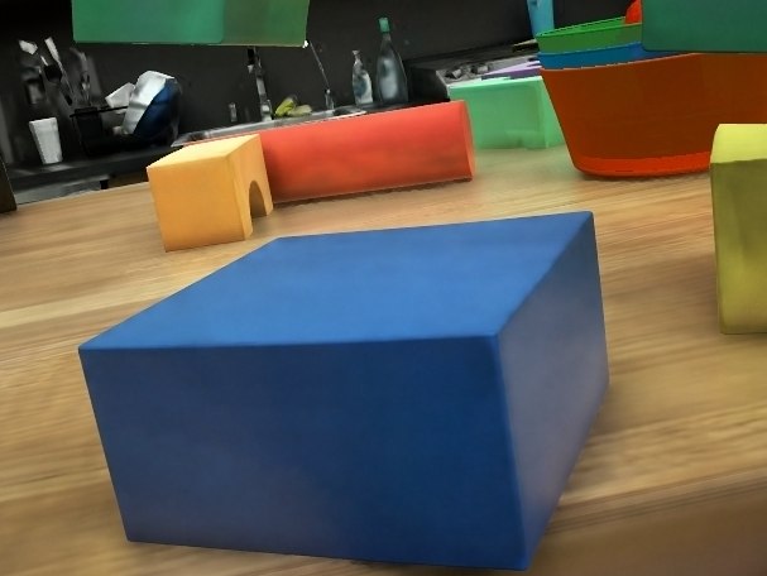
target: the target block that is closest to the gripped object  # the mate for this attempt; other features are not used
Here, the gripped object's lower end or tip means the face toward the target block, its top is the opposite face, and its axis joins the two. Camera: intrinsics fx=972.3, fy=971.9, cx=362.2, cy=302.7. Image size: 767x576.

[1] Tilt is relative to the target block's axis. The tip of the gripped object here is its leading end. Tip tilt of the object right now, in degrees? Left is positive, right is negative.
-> +10.4°

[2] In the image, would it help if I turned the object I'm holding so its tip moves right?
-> Yes

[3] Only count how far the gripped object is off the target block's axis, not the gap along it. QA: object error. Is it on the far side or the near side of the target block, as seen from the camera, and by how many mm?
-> Far side, 21.9 mm

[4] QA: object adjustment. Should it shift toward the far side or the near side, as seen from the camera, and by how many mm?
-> Near side, 21.9 mm

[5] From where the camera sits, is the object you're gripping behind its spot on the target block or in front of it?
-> Behind

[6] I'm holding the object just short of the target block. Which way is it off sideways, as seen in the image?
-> Right.

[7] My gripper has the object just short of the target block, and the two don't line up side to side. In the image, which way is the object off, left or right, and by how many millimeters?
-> Right, 22.7 mm

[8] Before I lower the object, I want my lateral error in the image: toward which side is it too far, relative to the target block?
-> The right.
